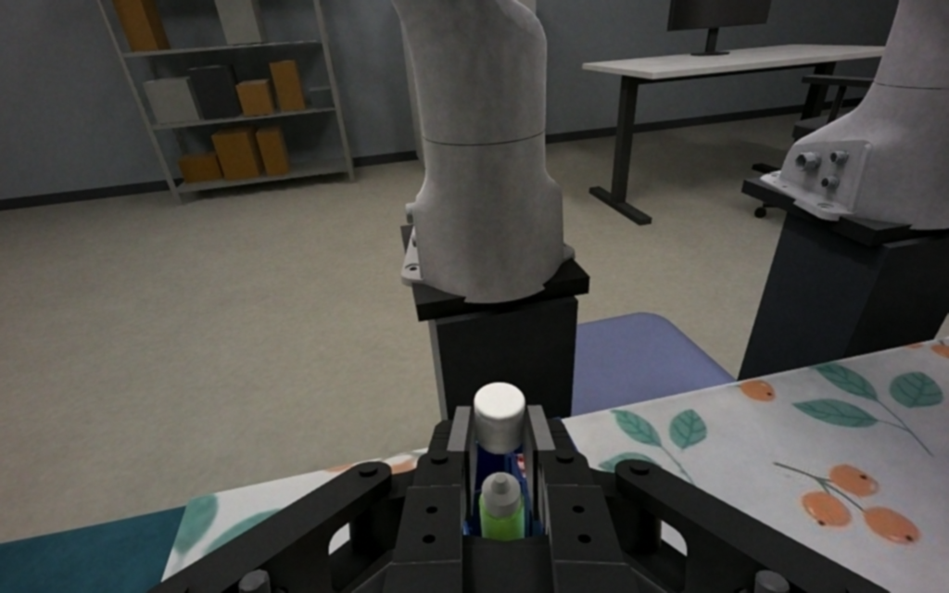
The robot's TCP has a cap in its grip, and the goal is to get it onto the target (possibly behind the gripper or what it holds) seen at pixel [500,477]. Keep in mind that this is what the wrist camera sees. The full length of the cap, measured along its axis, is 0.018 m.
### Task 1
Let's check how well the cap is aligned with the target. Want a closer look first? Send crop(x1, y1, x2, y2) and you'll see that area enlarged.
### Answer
crop(450, 380, 570, 500)
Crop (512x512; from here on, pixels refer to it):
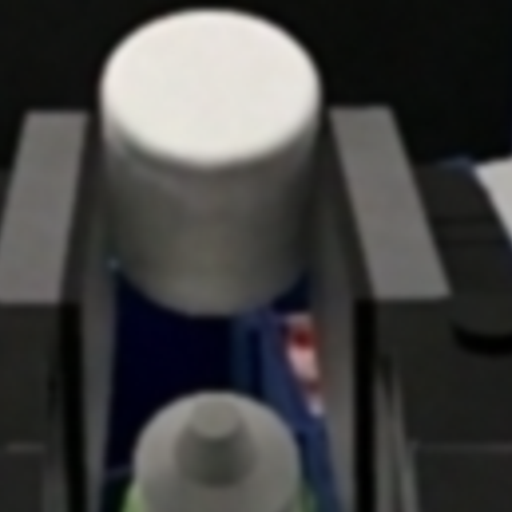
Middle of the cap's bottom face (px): [211, 234]
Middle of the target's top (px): [214, 416]
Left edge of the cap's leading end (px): [108, 235]
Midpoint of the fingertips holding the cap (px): [210, 254]
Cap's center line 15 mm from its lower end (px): [210, 109]
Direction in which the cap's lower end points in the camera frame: [0.04, 0.85, 0.52]
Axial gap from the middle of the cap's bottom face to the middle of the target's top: 19.5 mm
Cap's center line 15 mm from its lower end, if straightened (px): [205, 107]
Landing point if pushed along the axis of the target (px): [218, 383]

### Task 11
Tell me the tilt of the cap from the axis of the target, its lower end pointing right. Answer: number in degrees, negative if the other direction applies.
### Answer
-2

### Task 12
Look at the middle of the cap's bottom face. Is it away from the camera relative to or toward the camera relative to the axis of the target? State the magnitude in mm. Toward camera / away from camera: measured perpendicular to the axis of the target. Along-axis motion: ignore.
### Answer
Away, 3.6 mm

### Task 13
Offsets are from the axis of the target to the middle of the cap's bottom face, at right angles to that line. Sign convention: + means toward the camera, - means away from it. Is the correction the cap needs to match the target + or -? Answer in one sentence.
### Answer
The correction is +.
